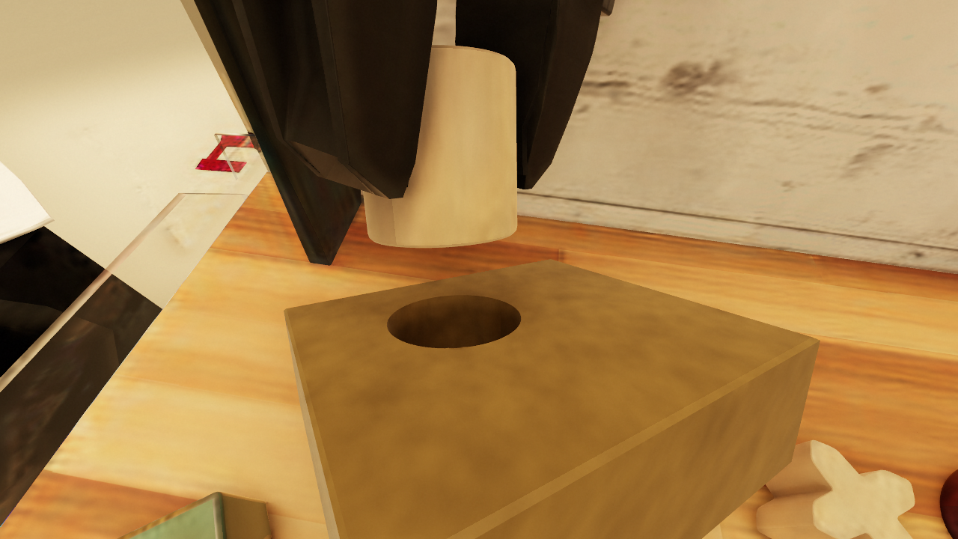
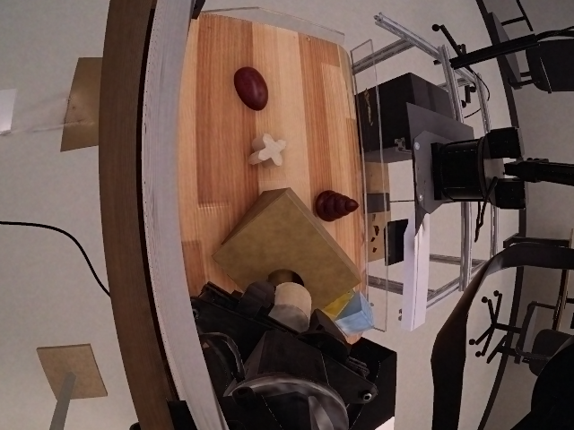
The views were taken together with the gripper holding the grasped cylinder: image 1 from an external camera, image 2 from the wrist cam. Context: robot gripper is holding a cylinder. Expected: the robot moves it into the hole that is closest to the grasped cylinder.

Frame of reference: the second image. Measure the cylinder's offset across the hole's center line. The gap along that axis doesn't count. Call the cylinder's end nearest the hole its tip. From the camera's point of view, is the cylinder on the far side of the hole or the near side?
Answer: The near side

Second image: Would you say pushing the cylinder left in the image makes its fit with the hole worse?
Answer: No

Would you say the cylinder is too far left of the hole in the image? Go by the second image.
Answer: No
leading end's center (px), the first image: (444, 233)
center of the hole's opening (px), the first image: (454, 317)
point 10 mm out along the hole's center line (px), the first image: (452, 276)
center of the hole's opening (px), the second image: (284, 287)
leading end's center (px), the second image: (290, 300)
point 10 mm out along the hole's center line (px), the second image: (282, 293)
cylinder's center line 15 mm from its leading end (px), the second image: (288, 311)
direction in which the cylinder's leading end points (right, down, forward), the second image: [0.12, -0.21, 0.97]
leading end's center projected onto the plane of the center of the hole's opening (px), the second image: (293, 287)
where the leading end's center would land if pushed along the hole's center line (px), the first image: (448, 330)
